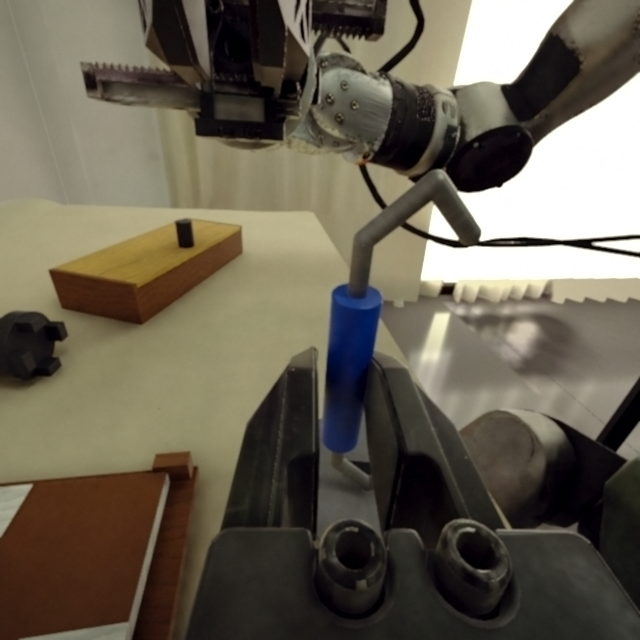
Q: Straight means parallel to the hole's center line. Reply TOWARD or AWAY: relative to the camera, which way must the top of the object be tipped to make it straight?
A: AWAY
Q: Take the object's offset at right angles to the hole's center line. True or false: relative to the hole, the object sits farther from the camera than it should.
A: False
